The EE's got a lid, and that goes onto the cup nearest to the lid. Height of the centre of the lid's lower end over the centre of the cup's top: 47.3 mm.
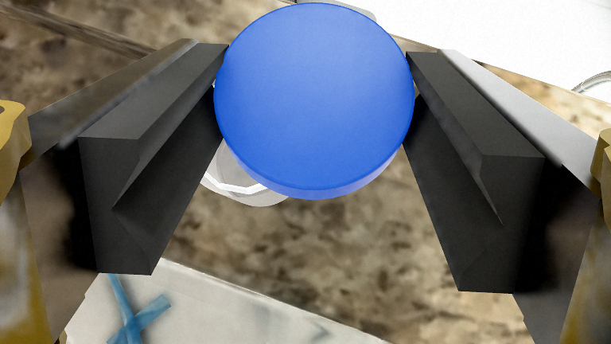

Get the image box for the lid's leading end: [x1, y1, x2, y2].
[220, 23, 407, 198]
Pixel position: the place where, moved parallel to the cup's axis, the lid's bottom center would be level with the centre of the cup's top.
[315, 148]
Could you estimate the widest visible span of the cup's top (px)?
118 px
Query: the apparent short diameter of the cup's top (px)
112 px
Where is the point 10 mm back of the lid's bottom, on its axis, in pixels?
[313, 91]
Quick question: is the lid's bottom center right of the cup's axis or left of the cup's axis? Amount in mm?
right, 24.2 mm
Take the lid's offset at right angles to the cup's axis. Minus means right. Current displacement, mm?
-24.2 mm
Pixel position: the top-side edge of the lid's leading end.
[313, 23]
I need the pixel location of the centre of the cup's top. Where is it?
[243, 132]
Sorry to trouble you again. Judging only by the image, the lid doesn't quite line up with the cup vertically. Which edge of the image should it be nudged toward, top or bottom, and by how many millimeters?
Top, 5.3 mm
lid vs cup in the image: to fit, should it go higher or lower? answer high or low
high
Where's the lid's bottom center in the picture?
[313, 107]
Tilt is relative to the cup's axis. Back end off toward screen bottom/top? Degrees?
Toward screen top, 5°
